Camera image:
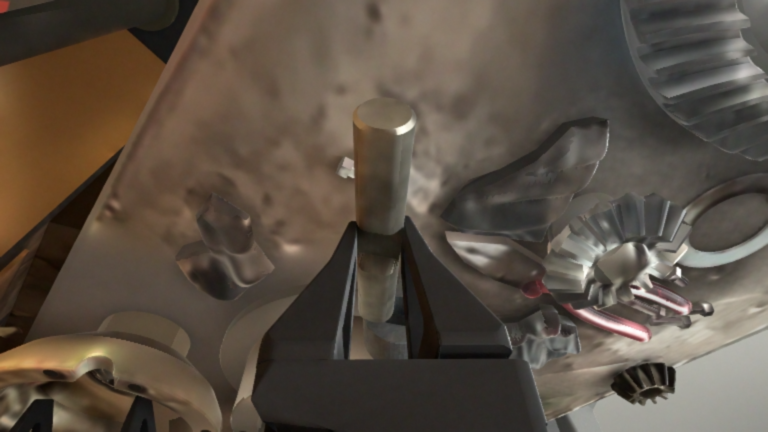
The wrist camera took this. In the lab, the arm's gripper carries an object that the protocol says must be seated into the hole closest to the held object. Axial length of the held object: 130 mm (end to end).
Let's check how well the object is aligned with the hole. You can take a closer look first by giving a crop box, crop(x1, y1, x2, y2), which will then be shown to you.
crop(290, 190, 530, 430)
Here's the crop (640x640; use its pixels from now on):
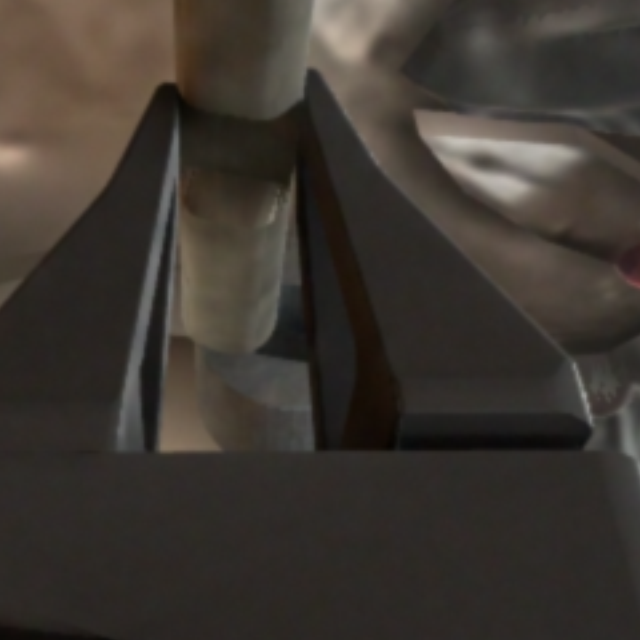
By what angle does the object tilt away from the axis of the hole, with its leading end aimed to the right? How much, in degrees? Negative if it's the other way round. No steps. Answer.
-1
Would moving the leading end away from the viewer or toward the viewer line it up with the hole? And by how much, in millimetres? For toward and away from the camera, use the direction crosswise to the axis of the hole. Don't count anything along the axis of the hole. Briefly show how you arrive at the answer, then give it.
Leading end at [229, 315], hole at [291, 324]
Gap along the axis ≈ 12.8 mm
Pushed straight in, it lands at [229, 352]
Its miss has a component of 31.5 px toward the viewer
Scale that way ≈ 3.65 px/mm
Offset = 31.5 / 3.65 = 8.6 mm
Answer: away, 8.6 mm
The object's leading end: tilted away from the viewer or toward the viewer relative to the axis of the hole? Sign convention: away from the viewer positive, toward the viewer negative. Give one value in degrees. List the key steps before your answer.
Leading end at [229, 315]
50 mm back along its center line: [235, 183]
If it were straight, that would be at [231, 141]
The difference has a component of 38.0 px toward the viewer
At about 3.8 px/mm, that's 38.0 / 3.8 = 10.0 mm
Its back end leans asin(10.0 / 50) = 12° that way, so its leading end points away from the viewer
Answer: 12
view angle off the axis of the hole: 38°
